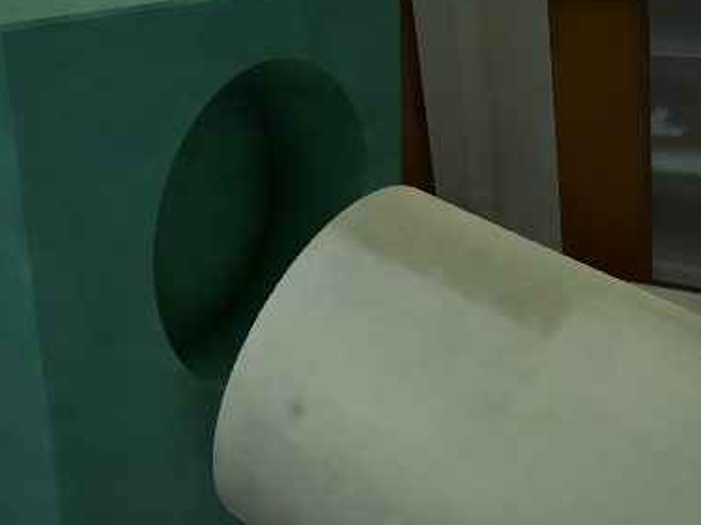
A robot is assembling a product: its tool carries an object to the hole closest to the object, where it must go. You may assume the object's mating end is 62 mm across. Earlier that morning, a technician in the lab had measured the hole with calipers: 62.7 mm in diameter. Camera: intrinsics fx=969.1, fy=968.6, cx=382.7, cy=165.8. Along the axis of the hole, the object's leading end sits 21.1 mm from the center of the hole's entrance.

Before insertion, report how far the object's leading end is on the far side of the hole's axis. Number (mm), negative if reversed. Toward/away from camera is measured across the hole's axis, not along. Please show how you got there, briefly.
Leading end at (337, 350), hole at (277, 225)
Gap along the axis ≈ 21.1 mm
Pushed straight in, it lands at (243, 323)
Its miss has a component of 6.5 px closer to the camera
Scale that way ≈ 3.3 px/mm
Offset = 6.5 / 3.3 = 2.0 mm
Final answer: -2.0

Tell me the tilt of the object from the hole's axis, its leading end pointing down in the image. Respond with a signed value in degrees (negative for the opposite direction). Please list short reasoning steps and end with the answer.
Leading end at (337, 350)
30 mm back along its center line: (489, 437)
If it were straight, that would be at (495, 397)
The difference has a component of 42.1 px down in the image
At about 6.55 px/mm, that's 42.1 / 6.55 = 6.4 mm
Its back end leans asin(6.4 / 30) = 12° that way, so its leading end points up in the image
Final answer: -12

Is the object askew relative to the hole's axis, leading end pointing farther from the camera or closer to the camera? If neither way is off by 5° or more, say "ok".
Closer

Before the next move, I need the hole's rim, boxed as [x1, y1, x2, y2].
[153, 58, 369, 391]

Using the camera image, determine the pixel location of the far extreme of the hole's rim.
(361, 253)

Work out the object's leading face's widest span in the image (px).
373 px

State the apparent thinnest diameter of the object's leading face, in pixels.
151 px

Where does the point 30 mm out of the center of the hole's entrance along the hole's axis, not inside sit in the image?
(414, 255)

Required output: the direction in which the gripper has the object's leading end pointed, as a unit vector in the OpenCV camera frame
[-0.81, -0.37, 0.45]
